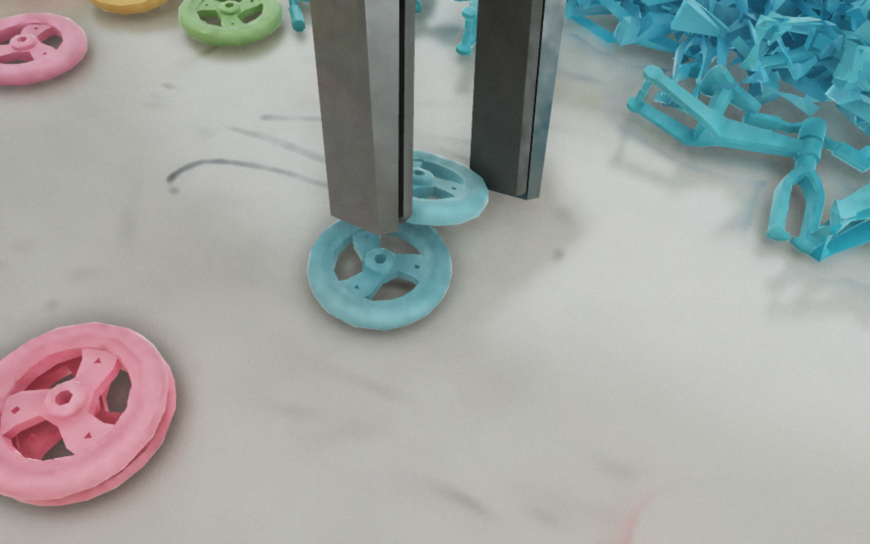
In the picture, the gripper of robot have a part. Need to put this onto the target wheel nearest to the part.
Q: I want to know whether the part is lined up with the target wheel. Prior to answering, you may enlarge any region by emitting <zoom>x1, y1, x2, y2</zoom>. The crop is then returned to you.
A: <zoom>250, 110, 590, 450</zoom>
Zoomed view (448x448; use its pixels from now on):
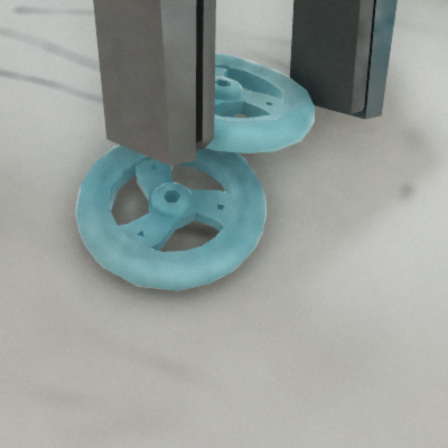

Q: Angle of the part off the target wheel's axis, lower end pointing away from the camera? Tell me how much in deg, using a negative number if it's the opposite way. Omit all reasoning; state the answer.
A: -21

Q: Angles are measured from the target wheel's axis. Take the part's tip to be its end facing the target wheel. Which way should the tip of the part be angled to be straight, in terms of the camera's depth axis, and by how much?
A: Away from the camera, 21°

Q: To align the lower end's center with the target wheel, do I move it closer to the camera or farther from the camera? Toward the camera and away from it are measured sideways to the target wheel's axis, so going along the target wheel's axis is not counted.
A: Closer

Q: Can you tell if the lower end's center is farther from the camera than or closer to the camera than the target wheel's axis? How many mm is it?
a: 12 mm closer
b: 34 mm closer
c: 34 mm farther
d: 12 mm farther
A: d

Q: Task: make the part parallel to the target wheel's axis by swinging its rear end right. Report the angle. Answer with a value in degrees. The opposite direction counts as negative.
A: -8

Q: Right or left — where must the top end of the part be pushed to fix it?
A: It must be pushed to the left.
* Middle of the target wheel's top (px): [171, 196]
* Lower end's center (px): [217, 111]
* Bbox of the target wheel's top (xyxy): [77, 127, 264, 276]
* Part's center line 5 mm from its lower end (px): [223, 83]
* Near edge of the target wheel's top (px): [168, 277]
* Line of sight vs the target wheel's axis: 37 deg
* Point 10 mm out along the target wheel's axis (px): [170, 155]
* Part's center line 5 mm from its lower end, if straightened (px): [219, 89]
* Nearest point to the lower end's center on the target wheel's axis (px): [170, 166]
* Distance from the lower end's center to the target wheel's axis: 14 mm
